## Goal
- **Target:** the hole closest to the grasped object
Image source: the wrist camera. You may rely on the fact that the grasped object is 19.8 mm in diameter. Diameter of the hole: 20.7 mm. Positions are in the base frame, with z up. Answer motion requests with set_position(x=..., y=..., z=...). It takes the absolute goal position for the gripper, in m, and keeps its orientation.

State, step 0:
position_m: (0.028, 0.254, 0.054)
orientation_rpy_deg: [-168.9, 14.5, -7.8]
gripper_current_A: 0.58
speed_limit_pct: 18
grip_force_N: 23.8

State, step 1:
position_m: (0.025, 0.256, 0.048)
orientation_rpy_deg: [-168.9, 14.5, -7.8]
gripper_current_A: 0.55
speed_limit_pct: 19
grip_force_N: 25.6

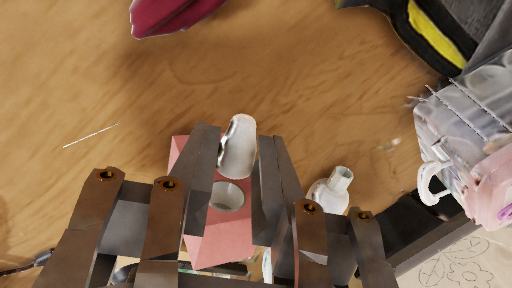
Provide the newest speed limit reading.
19%

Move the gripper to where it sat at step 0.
set_position(x=0.028, y=0.254, z=0.054)
